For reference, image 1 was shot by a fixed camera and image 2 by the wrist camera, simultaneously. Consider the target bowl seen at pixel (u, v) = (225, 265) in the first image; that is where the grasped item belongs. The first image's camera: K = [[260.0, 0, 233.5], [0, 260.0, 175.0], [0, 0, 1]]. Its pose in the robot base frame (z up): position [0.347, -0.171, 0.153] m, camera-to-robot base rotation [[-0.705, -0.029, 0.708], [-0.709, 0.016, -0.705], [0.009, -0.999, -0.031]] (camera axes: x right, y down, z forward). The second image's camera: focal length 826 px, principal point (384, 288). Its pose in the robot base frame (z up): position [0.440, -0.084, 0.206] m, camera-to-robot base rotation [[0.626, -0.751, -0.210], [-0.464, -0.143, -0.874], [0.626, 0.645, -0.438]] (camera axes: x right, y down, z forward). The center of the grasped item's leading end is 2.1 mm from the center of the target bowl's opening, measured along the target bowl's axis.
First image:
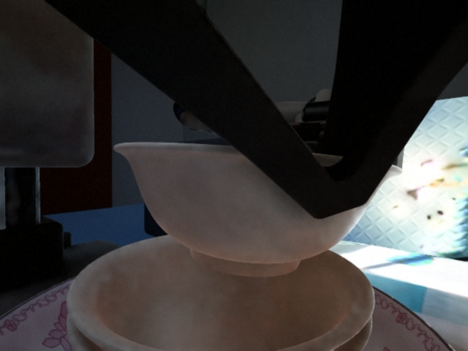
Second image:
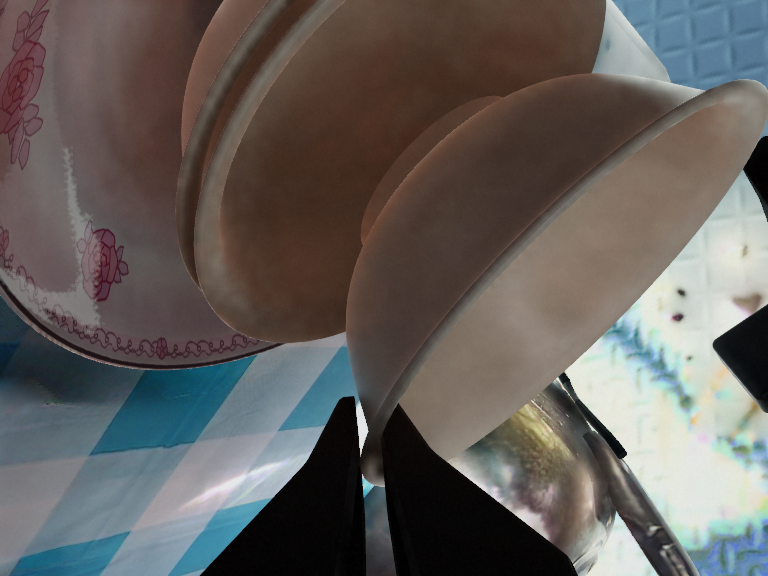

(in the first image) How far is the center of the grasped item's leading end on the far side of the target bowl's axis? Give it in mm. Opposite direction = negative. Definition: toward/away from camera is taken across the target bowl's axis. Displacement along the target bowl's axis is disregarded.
7
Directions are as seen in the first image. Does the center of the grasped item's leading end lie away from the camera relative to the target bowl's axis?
yes
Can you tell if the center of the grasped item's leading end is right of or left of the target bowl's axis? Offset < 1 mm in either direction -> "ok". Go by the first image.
right
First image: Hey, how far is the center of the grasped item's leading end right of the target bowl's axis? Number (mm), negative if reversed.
8
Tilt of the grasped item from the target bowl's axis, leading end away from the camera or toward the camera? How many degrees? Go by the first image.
toward, 1 deg
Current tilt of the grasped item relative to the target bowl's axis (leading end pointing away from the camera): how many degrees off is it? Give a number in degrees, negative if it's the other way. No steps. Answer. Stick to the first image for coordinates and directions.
-1
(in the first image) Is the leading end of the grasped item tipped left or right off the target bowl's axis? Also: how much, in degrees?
left, 4 deg
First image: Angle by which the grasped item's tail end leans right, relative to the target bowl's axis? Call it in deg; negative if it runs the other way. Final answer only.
4
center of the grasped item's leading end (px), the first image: (244, 255)
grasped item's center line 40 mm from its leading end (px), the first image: (251, 168)
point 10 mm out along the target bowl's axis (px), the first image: (225, 242)
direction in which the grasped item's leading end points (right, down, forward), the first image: [-0.09, 1.00, 0.01]
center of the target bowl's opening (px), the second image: (418, 158)
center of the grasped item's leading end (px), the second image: (440, 180)
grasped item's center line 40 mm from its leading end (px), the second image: (560, 296)
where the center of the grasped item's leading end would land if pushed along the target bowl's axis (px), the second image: (434, 175)
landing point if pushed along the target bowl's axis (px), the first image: (244, 260)
